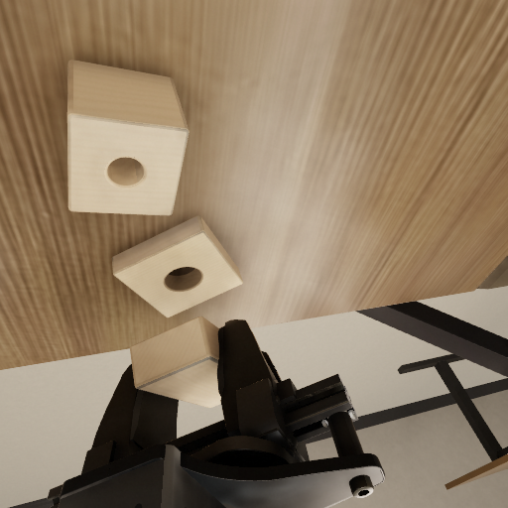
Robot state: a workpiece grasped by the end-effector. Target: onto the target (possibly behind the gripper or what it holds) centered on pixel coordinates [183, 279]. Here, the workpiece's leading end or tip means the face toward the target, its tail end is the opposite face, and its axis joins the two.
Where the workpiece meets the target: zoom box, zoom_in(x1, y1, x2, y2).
zoom_in(60, 100, 360, 400)
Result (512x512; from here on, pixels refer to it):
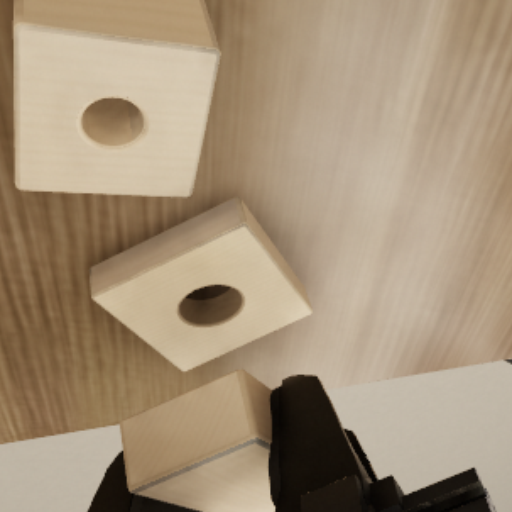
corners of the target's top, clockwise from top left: (87, 297), (246, 221), (315, 313), (183, 374)

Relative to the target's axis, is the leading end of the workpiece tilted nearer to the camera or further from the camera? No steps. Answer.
nearer

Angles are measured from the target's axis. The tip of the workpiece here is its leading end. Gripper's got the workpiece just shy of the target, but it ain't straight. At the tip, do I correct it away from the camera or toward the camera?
Away
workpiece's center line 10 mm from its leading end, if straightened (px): (249, 464)
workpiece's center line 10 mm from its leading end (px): (250, 466)
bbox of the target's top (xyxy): [87, 221, 315, 374]
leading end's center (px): (241, 427)
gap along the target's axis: 34.0 mm
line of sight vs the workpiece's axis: 68 deg
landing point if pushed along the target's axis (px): (216, 316)
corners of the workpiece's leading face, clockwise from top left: (115, 418), (239, 361), (334, 433), (241, 474)
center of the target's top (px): (211, 306)

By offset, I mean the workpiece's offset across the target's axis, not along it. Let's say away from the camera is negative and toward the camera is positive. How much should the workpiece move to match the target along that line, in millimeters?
+5.1 mm
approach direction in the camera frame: [-0.28, -0.74, 0.62]
